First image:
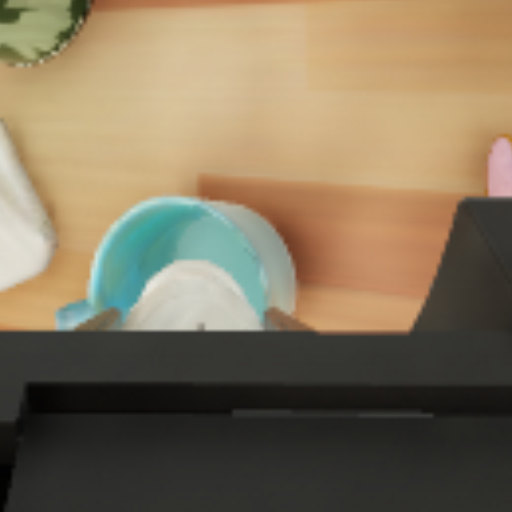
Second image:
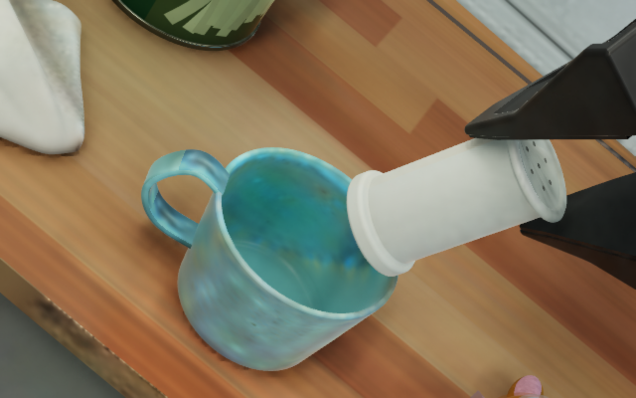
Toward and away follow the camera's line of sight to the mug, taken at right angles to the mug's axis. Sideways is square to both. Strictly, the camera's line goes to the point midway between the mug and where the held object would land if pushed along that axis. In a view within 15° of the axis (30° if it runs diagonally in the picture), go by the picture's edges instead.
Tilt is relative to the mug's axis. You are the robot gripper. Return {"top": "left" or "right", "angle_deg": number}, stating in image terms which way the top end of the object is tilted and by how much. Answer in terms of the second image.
{"top": "right", "angle_deg": 25}
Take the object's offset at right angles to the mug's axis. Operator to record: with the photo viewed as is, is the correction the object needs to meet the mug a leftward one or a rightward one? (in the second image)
Leftward
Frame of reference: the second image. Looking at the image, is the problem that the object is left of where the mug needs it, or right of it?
It's right of it.
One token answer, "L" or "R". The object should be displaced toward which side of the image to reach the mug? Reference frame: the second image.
L
